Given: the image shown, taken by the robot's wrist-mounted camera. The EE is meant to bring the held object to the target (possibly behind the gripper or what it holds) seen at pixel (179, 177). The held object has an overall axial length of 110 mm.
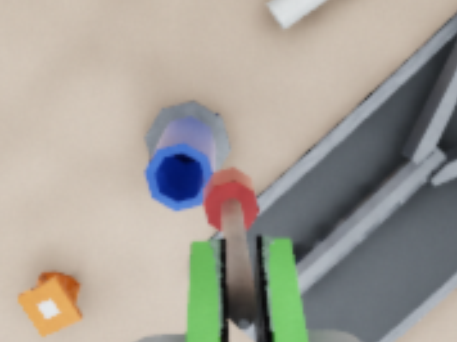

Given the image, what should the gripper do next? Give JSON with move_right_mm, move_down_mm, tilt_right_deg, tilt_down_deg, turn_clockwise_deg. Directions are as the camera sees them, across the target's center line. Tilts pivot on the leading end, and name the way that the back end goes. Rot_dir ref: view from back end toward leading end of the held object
{"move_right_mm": -21.8, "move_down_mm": 7.5, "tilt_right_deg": 0, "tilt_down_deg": 0, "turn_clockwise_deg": 0}
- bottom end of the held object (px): (229,192)
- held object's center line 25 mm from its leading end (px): (231,211)
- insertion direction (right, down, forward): [-0.11, -0.08, 0.99]
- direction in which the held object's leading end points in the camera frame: [-0.12, -0.07, 0.99]
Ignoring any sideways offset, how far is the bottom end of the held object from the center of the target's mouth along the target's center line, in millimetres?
Can't tell exactly when looking along the axis: about 39 to 70 mm. A side view would help.
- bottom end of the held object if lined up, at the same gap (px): (171,212)
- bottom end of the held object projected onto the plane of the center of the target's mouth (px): (227,160)
